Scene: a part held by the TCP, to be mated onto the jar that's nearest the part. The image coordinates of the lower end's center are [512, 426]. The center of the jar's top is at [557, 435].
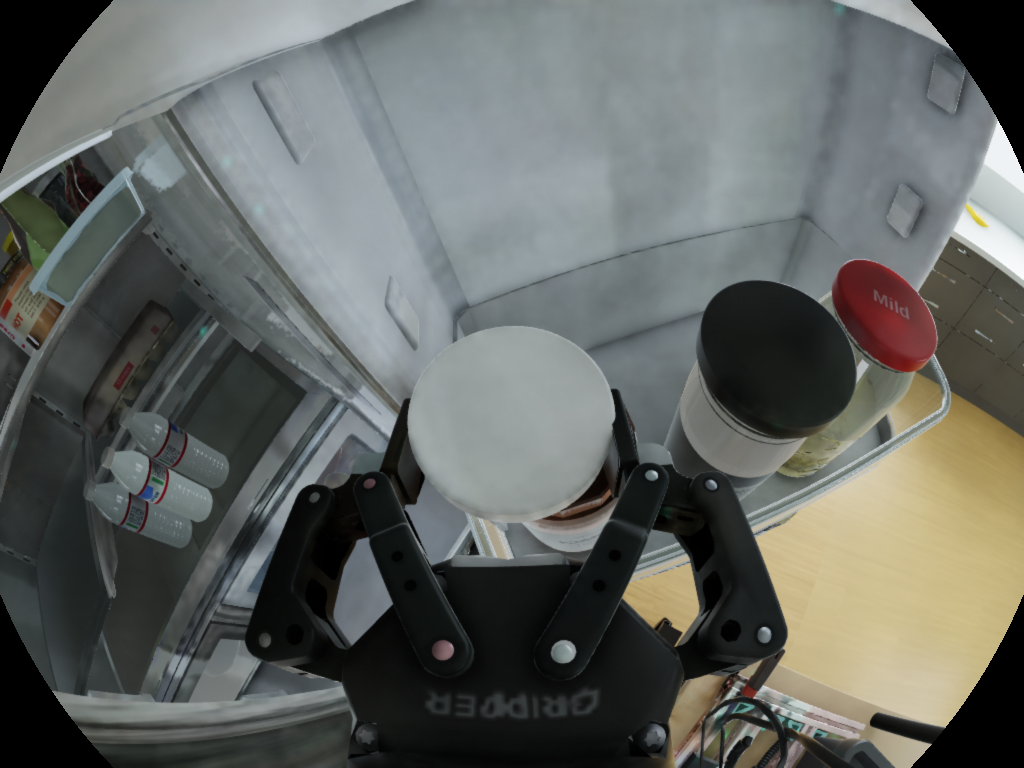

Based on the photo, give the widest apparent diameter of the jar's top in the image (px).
151
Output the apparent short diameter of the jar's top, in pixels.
136
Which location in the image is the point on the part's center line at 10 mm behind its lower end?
[510, 415]
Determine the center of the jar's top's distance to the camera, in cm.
16.6 cm
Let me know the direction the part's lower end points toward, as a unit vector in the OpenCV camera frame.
[0.05, 0.50, 0.86]
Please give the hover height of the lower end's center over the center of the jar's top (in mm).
22.8
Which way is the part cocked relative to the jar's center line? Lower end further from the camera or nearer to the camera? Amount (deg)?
5° further
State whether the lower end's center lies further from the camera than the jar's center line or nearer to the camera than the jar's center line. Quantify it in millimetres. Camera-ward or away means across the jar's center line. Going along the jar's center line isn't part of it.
0.2 mm nearer
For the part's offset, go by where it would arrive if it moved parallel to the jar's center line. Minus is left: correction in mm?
16.1 mm
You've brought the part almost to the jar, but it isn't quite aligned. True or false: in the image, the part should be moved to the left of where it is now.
False
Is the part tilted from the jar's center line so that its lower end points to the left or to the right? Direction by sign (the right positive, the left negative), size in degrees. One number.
-8
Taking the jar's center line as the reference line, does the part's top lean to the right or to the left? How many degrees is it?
8° right
